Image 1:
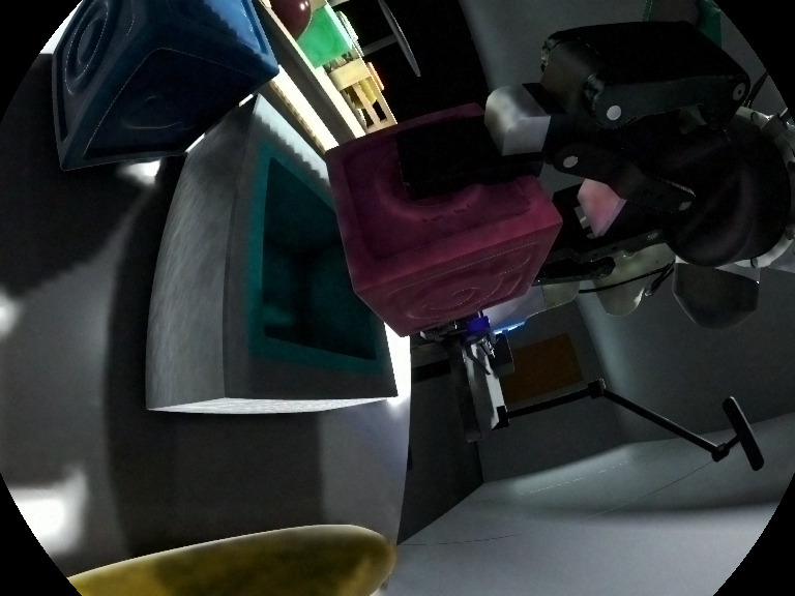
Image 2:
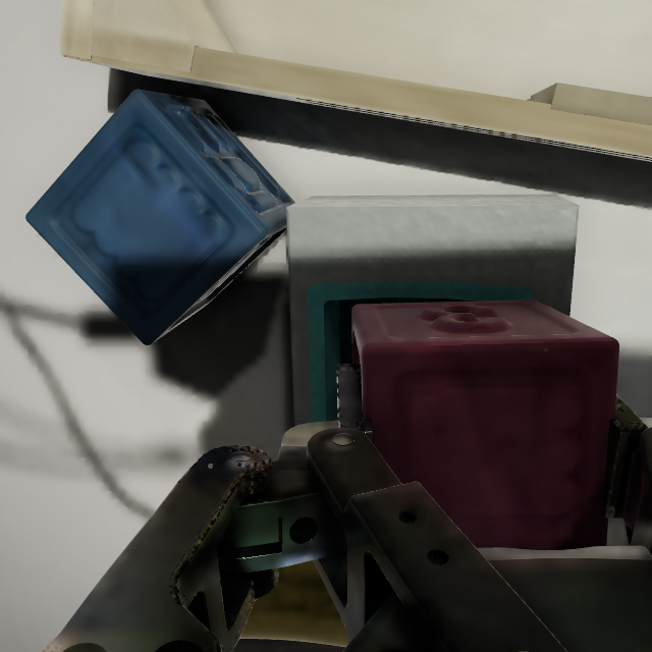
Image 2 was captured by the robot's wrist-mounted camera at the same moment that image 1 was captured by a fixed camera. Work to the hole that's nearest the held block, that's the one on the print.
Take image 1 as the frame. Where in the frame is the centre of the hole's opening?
[325, 264]
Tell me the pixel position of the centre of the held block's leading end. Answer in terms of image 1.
[363, 251]
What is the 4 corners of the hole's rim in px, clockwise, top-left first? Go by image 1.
[270, 152], [355, 231], [377, 361], [263, 335]
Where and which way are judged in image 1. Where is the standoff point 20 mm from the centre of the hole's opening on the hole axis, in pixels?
[379, 241]
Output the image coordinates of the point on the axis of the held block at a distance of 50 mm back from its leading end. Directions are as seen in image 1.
[499, 205]
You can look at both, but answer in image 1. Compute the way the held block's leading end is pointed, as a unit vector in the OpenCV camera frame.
[-0.94, 0.33, 0.10]
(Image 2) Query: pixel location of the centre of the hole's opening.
[415, 389]
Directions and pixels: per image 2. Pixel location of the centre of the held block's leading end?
[443, 390]
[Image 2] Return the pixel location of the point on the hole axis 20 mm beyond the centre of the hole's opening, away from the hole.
[413, 415]
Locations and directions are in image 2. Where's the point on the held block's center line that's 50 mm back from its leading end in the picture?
[485, 458]
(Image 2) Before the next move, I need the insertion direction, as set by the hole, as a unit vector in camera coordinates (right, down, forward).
[0.17, -0.27, 0.95]
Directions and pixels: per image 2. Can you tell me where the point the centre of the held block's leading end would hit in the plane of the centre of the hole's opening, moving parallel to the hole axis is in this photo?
[443, 377]
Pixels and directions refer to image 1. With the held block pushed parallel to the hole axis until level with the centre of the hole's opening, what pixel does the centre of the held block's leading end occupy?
[337, 262]
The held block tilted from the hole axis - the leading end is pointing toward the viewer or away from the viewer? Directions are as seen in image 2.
Away
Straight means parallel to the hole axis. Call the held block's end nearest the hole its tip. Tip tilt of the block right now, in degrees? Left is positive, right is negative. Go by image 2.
+10°
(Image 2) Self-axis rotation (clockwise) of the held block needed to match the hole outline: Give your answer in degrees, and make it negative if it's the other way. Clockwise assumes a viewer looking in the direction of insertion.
1
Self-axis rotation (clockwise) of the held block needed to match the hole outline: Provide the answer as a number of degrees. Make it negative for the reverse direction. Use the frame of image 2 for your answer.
1
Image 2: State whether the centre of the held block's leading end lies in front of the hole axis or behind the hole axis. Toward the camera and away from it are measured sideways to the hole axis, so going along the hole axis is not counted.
In front
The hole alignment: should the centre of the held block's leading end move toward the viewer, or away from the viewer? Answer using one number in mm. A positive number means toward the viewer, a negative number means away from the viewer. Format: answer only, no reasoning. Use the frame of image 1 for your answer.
9.2
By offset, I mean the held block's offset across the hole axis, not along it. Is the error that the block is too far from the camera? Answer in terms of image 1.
Yes
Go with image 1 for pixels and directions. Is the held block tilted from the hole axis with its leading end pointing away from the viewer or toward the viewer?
Toward
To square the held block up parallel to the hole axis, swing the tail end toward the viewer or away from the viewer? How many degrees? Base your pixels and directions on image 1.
Toward, 11°
